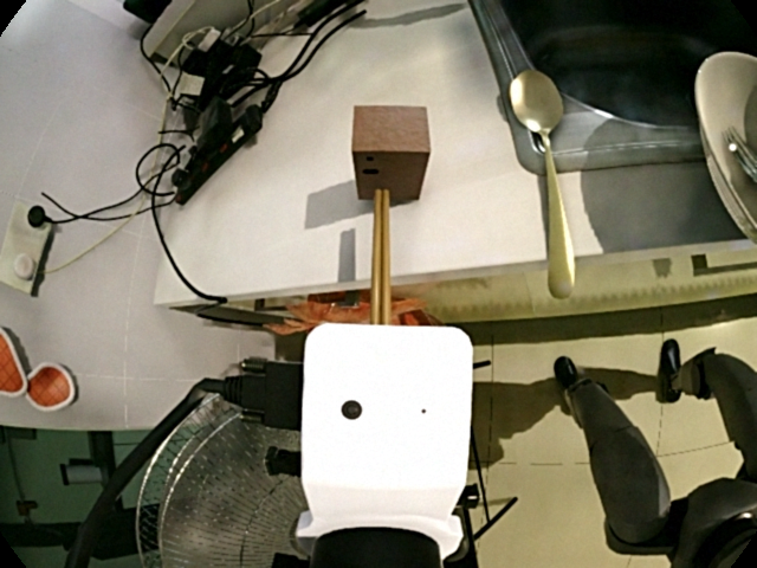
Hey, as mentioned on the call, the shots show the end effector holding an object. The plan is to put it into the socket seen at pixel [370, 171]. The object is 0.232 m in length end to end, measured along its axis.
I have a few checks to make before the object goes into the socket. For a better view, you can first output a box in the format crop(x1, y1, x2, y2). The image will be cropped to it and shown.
crop(320, 140, 440, 260)
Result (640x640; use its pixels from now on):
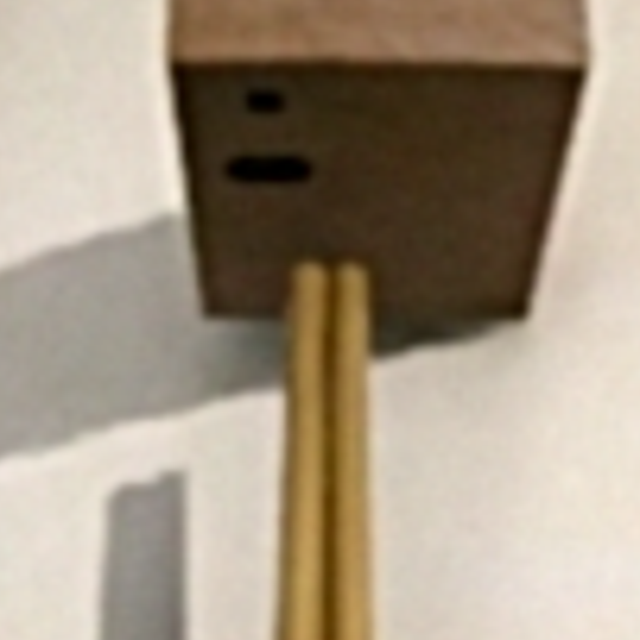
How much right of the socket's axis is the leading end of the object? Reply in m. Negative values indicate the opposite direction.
0.0082
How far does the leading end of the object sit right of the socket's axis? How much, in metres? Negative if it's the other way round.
0.0082
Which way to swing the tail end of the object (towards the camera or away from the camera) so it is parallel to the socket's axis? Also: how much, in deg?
Towards, 1 deg
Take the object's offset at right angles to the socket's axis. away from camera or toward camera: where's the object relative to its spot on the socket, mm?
away from camera, 9.7 mm
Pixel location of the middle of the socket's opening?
[268, 169]
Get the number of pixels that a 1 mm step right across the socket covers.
7.4
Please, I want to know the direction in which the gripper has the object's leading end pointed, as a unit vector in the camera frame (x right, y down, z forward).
[0.01, -0.98, 0.19]
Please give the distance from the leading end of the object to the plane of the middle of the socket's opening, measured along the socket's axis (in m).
0.0108 m
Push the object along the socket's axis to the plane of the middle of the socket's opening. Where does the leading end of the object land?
[327, 206]
